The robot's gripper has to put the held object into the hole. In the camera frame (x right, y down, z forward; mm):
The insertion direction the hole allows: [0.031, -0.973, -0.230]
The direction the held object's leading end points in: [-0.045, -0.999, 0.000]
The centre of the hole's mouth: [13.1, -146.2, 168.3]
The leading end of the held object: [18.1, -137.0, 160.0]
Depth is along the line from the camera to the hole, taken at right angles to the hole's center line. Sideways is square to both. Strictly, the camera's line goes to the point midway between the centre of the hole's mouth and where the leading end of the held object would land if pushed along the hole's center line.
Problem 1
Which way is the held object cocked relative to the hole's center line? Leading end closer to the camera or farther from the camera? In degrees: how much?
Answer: Farther, 13.0°

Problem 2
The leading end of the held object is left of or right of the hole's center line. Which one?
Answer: Right

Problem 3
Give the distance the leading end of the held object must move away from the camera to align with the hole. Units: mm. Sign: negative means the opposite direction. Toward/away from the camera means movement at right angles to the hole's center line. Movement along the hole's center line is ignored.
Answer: 9.8

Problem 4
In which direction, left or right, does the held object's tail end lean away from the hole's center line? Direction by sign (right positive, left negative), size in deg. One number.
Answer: 5.1
